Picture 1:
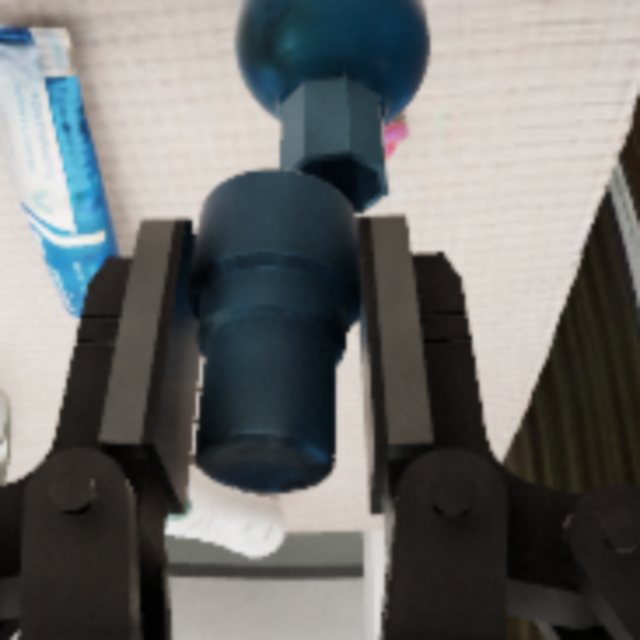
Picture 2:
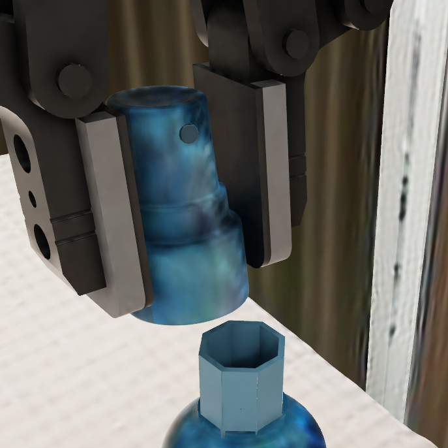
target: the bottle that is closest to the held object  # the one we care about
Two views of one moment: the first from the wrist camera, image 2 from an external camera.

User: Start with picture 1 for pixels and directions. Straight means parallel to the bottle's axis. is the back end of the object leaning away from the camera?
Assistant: no
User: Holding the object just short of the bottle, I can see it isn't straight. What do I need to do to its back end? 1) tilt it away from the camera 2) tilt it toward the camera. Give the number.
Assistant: 1
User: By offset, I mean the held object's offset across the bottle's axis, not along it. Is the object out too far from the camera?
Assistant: No
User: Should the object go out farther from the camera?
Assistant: Yes
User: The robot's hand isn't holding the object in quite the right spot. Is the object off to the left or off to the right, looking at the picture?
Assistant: It's off to the left.
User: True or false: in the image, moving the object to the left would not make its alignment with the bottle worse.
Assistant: False
